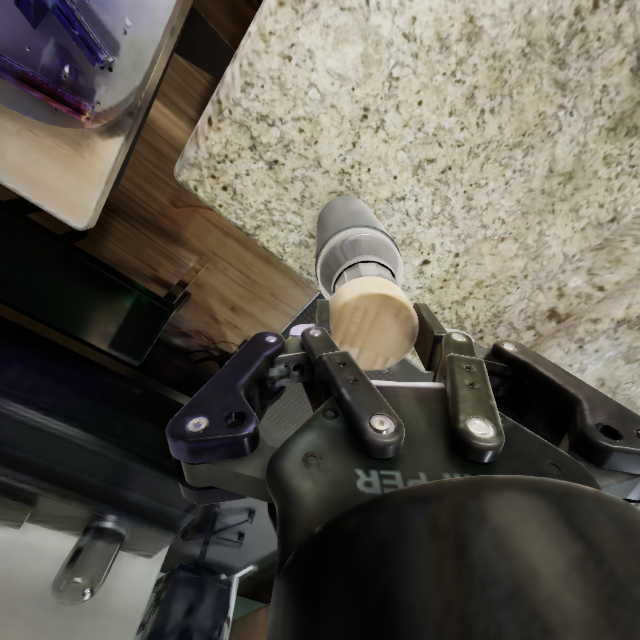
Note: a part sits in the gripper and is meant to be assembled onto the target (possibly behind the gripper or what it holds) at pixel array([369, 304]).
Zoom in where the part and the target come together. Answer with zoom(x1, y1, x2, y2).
zoom(270, 220, 430, 380)
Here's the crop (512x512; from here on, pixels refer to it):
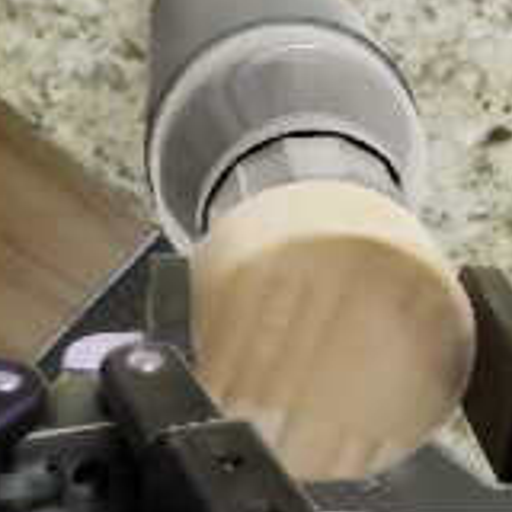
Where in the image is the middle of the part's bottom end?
(310, 304)
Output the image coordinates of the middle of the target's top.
(317, 270)
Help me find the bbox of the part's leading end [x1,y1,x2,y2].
[178, 178, 442, 416]
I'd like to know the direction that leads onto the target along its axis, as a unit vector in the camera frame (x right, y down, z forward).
[0.00, -0.51, 0.86]
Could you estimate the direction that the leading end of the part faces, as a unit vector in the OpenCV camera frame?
[0.01, -0.45, 0.89]
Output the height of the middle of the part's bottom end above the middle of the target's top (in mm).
15
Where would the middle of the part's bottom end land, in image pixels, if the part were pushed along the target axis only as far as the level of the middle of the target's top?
(300, 267)
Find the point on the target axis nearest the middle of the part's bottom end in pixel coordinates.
(329, 307)
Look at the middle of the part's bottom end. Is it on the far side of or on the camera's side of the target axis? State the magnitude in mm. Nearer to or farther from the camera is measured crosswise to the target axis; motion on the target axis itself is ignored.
2 mm to the camera's side
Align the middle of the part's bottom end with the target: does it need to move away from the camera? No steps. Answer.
yes
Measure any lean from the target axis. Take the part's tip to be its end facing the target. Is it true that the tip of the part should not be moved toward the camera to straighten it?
No
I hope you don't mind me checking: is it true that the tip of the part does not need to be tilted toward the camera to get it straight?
No
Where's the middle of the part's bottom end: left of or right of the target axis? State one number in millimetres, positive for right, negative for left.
-3
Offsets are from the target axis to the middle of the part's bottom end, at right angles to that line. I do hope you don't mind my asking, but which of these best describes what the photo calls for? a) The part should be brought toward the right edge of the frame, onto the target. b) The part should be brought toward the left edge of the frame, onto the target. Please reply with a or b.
a
